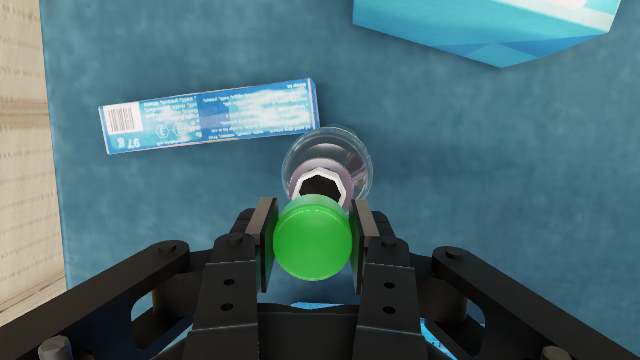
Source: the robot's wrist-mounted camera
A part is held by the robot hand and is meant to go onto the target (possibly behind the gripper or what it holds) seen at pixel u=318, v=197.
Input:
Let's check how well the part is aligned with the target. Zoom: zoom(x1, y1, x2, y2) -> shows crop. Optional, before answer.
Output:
zoom(240, 140, 410, 310)
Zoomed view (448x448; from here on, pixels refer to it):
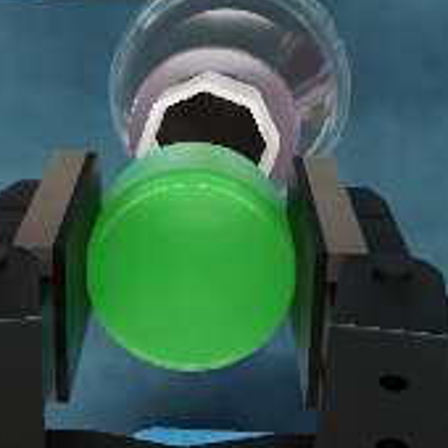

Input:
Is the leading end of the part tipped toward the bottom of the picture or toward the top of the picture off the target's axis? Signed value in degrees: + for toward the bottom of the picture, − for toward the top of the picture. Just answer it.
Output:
-1

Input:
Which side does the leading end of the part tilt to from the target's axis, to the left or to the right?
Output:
left

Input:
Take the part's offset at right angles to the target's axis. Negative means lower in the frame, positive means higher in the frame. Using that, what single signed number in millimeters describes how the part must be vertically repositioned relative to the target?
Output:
+10.0 mm
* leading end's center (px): (193, 234)
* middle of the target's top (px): (206, 152)
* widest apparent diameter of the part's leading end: 189 px
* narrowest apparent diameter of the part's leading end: 181 px
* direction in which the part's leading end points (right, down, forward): [0.01, -0.18, 0.98]
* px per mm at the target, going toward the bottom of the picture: 5.5

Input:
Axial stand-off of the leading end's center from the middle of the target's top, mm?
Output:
Hard to tell when looking along the axis: probably 14 to 32 mm. A look from the side would settle it.
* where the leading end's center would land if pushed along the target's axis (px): (201, 207)
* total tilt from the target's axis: 4 deg
